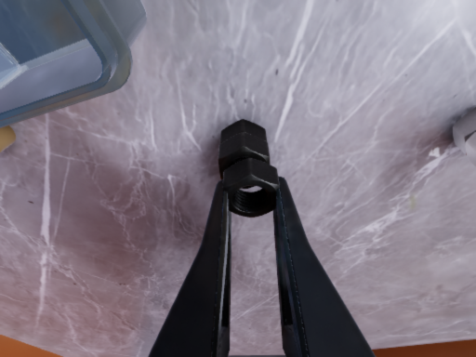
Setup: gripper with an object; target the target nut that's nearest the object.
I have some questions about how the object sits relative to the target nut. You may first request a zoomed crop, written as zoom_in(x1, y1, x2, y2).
zoom_in(210, 120, 330, 240)
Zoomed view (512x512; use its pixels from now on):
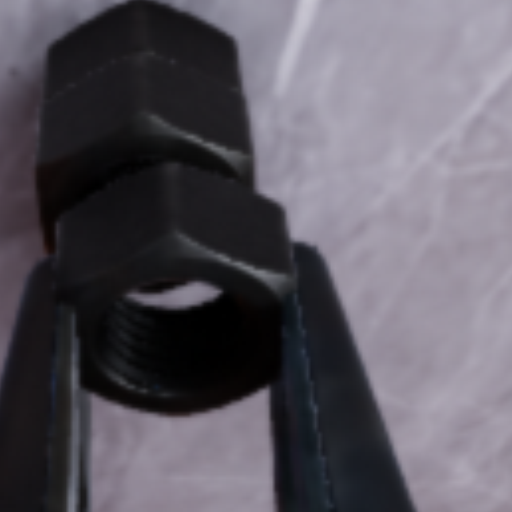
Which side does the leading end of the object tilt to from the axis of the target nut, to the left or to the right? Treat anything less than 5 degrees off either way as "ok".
ok
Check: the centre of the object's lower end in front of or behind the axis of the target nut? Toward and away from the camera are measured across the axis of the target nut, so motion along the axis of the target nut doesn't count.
Behind
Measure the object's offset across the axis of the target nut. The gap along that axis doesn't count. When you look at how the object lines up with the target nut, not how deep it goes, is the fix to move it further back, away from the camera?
No
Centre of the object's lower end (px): x=173, y=252
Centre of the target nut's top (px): x=147, y=217
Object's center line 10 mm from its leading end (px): x=176, y=319
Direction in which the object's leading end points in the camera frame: [0.00, -0.68, 0.74]
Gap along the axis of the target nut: 4 mm
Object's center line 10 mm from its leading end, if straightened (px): x=176, y=321
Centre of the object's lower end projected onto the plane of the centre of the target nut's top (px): x=171, y=230
